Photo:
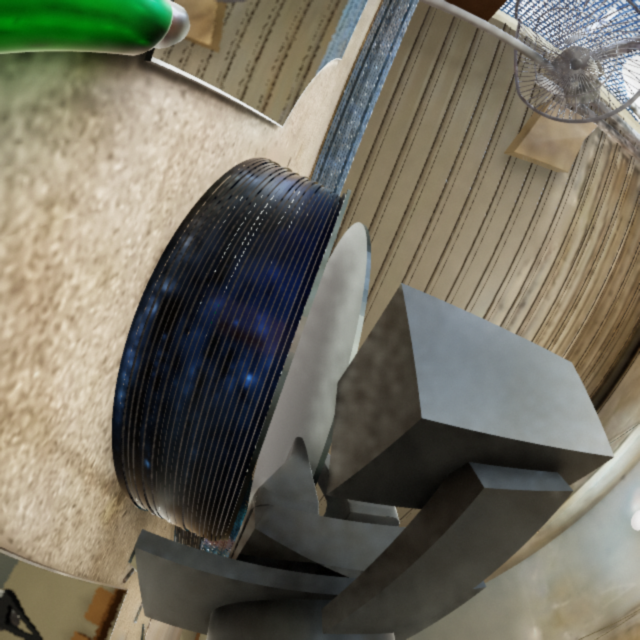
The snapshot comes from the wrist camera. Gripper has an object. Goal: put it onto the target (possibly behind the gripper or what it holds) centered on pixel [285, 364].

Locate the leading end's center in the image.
(290, 394)

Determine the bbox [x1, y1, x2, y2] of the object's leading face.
[243, 223, 366, 575]

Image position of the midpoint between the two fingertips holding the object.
(301, 444)

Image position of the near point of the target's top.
(296, 350)

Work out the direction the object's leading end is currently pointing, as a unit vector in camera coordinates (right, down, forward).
[-0.93, -0.33, -0.14]

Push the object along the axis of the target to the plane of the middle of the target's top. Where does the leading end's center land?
(276, 389)

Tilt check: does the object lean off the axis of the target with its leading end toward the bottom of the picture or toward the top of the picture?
down

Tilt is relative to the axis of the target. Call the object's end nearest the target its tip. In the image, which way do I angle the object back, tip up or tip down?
Tip up

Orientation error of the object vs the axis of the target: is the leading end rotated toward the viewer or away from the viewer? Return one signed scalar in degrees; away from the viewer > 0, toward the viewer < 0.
-4
